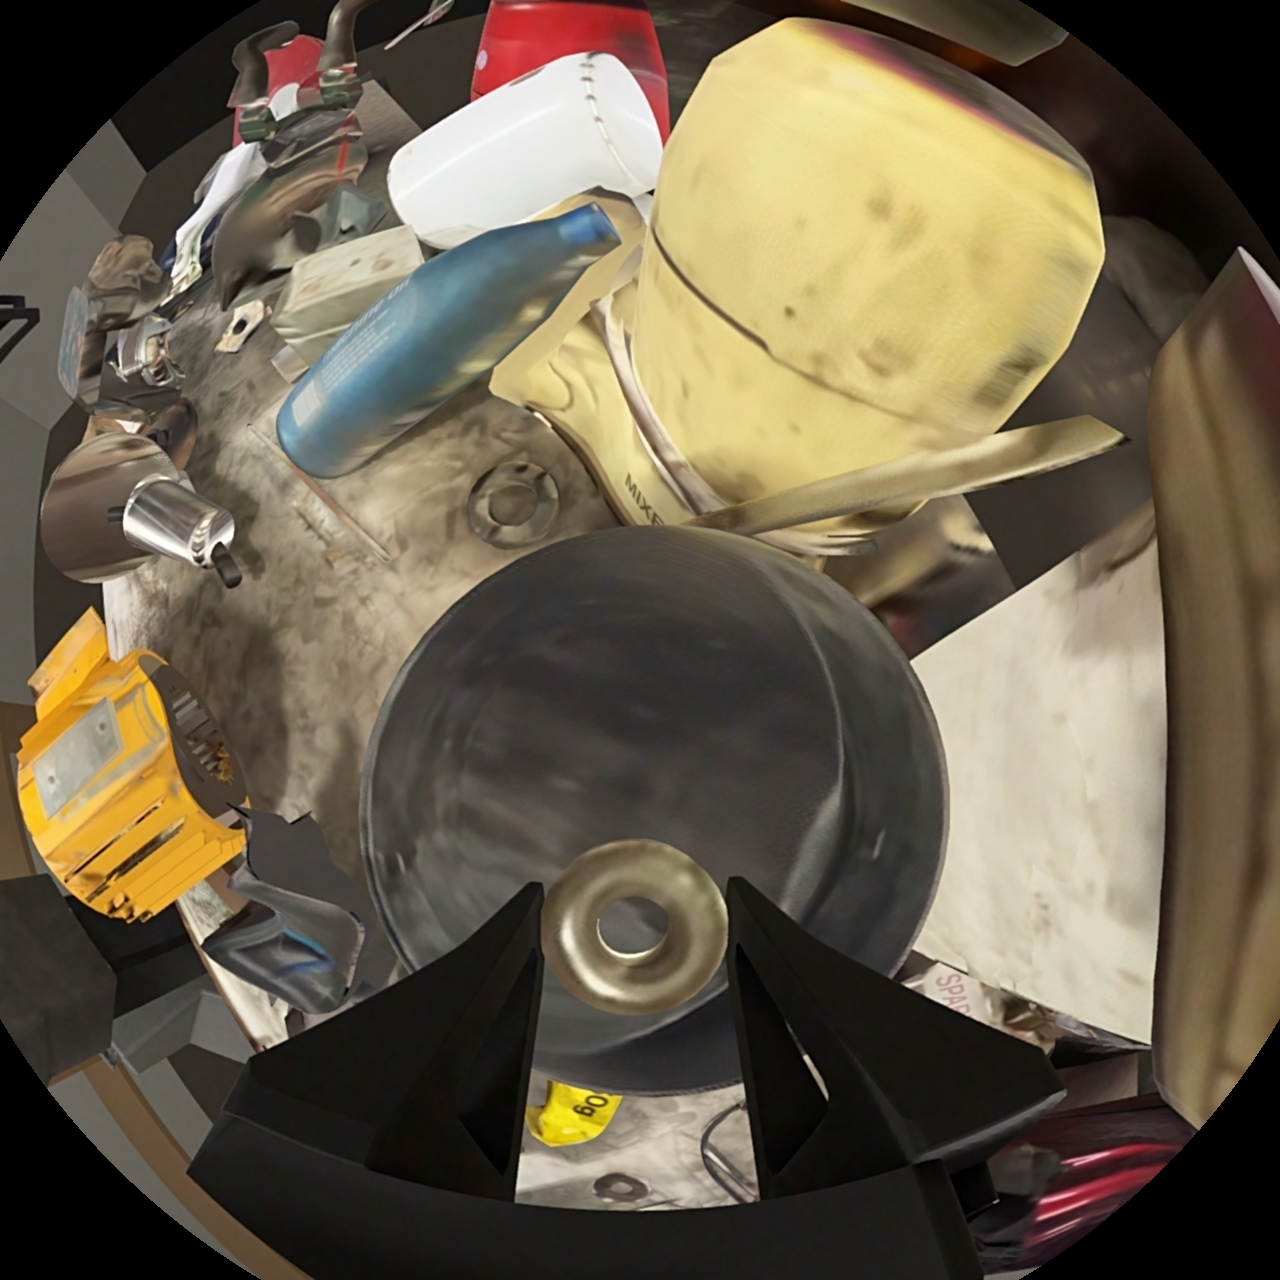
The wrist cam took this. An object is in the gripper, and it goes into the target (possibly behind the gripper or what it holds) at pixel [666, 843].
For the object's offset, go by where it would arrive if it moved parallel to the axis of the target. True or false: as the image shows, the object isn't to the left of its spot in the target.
False

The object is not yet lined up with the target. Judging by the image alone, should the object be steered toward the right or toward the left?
Toward the right

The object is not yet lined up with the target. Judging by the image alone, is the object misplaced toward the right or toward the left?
Toward the left

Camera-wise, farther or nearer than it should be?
Farther

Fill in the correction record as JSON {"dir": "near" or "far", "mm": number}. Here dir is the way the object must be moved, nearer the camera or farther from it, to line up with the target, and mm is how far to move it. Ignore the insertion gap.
{"dir": "near", "mm": 16.1}

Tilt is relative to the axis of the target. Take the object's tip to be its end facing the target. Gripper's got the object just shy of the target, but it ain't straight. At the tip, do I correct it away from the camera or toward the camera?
Toward
